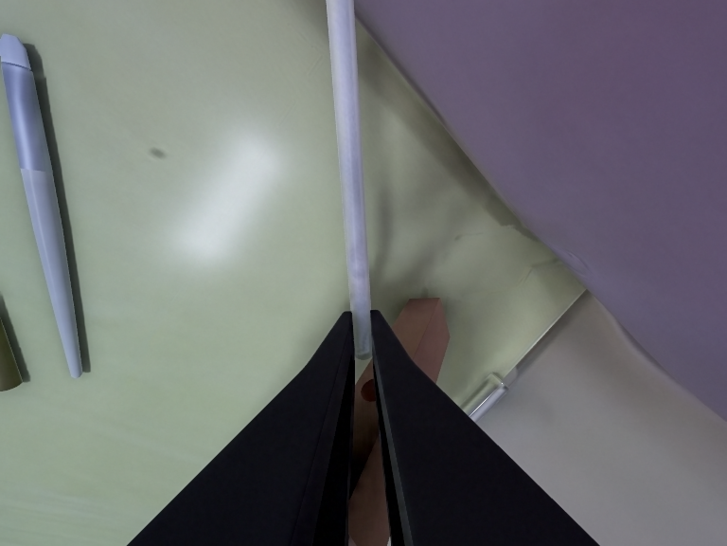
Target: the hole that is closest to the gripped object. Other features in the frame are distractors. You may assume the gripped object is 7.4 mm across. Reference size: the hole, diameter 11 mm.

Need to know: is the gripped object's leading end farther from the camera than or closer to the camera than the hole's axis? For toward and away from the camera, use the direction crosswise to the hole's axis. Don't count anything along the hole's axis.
farther
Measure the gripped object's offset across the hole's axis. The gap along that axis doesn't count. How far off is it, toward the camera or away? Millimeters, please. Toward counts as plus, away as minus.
-3.5 mm
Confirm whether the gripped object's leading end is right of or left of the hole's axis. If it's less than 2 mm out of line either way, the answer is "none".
none
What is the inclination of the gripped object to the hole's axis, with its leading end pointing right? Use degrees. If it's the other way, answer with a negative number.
-15.8
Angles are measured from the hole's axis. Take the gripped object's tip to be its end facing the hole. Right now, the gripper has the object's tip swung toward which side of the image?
Left
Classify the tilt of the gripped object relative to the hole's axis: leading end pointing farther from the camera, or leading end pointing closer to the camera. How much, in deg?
closer, 1.0°
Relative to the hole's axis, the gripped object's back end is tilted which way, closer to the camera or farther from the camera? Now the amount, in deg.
farther, 1.0°
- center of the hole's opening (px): (374,389)
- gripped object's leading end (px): (364,356)
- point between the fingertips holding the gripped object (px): (362,322)
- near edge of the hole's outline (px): (378,400)
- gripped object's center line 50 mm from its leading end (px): (354,224)
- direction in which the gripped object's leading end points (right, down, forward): [0.06, 0.97, 0.25]
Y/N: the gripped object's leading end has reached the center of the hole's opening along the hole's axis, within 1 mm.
no
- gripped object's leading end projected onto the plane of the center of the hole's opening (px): (374,381)
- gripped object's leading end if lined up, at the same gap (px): (363,363)
